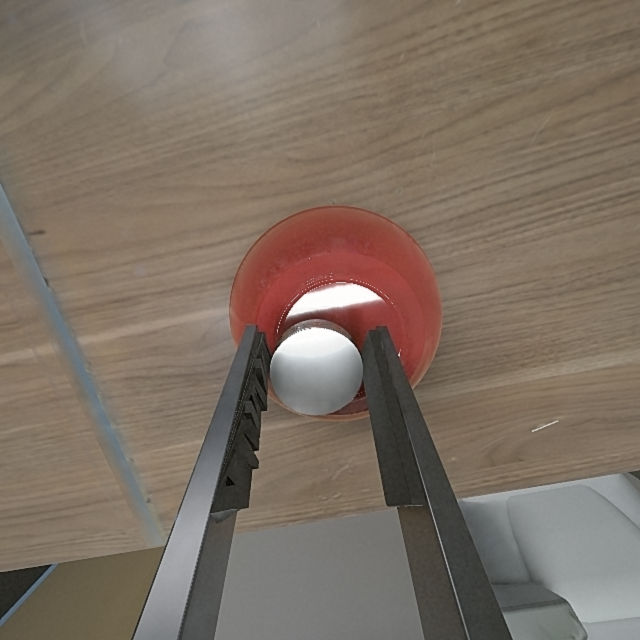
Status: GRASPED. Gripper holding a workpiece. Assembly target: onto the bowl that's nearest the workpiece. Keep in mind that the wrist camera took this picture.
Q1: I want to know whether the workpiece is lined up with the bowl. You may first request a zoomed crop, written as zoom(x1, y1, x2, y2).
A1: zoom(160, 210, 430, 480)
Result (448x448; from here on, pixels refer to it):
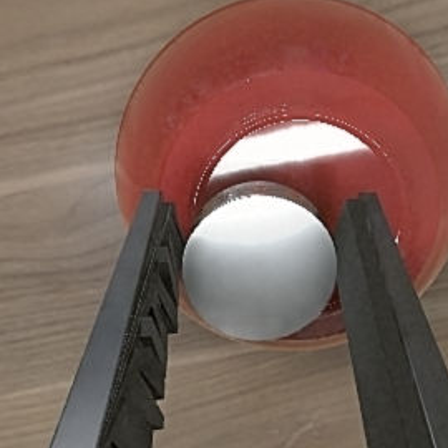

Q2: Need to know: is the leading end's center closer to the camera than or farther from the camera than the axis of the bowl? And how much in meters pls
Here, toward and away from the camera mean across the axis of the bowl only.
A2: Farther, 0.0043 m

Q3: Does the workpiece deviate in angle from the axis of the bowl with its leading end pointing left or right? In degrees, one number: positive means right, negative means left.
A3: -3.6

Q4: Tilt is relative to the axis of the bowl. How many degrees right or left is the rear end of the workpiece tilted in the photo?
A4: 3.6° right.

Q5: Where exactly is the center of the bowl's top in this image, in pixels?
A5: [298, 218]

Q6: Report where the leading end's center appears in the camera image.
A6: [259, 250]

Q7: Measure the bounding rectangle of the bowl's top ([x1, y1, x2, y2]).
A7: [199, 117, 397, 308]

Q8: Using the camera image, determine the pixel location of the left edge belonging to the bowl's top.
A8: [199, 226]

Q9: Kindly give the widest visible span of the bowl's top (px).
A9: 199 px

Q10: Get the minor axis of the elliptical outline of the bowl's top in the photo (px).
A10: 189 px

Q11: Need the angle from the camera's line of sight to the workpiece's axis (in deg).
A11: 22.9°

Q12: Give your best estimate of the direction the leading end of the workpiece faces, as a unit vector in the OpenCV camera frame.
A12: [-0.05, -0.20, 0.98]

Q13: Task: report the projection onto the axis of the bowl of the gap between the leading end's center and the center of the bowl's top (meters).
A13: 0.0114 m

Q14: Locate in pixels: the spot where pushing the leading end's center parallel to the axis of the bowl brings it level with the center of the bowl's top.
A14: [260, 235]

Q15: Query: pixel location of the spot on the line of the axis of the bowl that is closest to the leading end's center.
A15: [301, 231]
